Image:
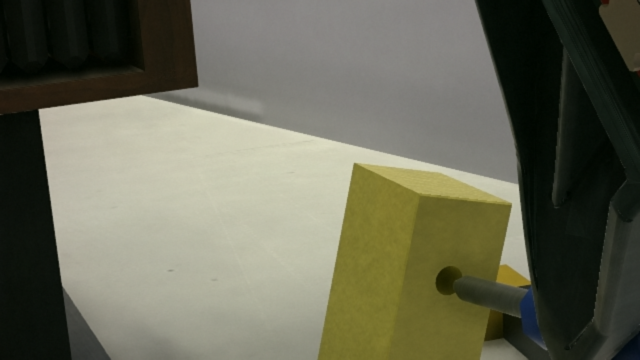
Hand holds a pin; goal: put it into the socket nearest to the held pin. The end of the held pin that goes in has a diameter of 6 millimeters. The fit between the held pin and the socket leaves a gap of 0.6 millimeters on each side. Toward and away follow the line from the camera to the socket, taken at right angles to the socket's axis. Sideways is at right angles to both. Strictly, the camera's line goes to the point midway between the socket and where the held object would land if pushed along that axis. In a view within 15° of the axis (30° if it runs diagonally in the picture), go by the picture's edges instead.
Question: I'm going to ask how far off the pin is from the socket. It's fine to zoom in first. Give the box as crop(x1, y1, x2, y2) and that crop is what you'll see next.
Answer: crop(410, 200, 570, 360)
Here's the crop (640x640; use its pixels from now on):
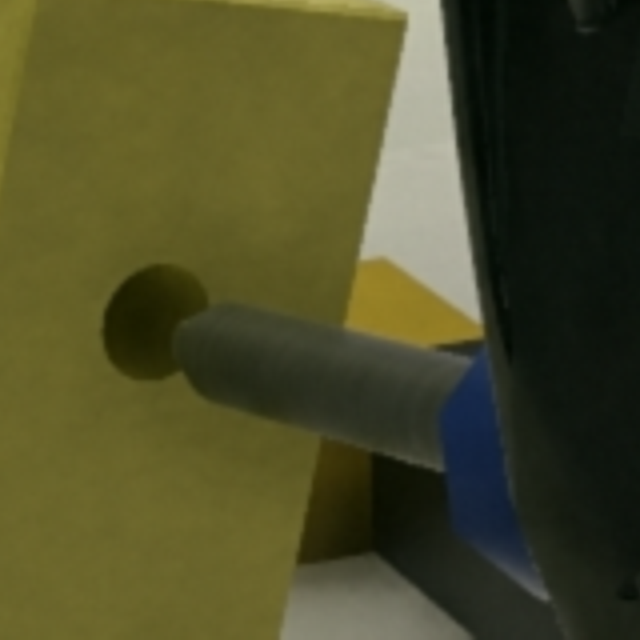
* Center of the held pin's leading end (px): (192, 343)
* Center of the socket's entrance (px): (156, 322)
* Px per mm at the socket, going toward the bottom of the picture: 17.0
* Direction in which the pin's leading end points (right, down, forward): [-0.31, -0.03, 0.95]
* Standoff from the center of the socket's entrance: 4 mm
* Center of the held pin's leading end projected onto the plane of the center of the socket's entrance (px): (159, 324)
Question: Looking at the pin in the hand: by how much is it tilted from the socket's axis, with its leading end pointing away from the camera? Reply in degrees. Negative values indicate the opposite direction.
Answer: 10
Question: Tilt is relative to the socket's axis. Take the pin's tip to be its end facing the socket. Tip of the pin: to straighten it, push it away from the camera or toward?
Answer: Toward
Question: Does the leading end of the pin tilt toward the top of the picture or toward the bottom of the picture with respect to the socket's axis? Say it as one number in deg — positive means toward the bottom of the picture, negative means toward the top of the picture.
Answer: 7
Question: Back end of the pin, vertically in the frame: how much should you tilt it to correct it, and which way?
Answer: 7°, down
